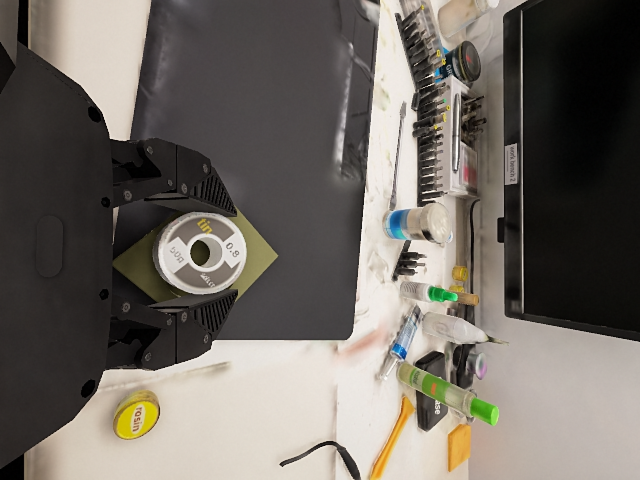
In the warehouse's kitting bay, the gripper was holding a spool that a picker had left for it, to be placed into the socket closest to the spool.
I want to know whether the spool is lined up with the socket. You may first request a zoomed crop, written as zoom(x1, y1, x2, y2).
zoom(100, 150, 300, 350)
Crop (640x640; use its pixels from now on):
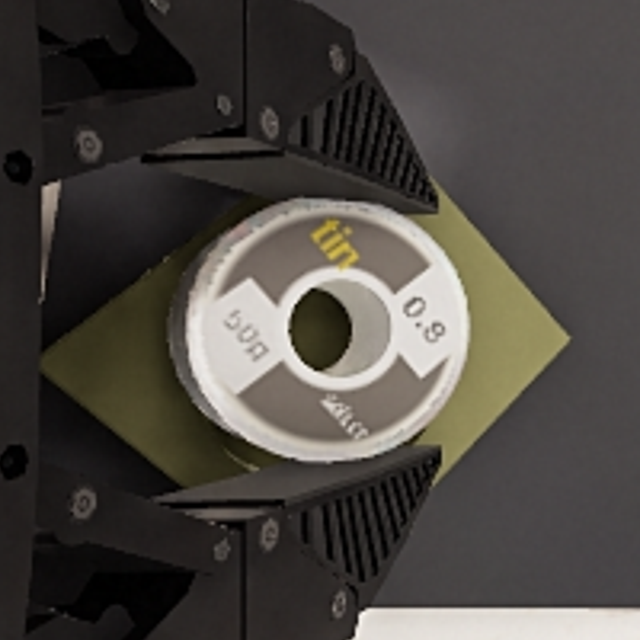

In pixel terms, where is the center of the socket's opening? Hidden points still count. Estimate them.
(329, 371)

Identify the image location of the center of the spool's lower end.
(306, 329)

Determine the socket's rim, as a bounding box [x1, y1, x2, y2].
[194, 255, 443, 487]

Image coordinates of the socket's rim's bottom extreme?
(328, 488)

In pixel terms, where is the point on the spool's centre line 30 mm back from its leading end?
(341, 330)

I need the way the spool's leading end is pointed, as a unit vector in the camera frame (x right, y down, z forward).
[-0.62, 0.03, 0.79]

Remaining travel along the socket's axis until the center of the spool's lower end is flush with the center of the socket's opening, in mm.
Can't tell exactly when looking along the axis: roughly 0 to 16 mm. A look from the side would help.

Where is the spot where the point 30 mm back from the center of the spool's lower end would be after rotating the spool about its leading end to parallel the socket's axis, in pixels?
(335, 333)

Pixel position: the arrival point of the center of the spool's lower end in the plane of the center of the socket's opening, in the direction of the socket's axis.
(303, 329)

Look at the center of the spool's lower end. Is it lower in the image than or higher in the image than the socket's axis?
higher

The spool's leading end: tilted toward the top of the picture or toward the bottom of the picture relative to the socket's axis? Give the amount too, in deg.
down, 1°
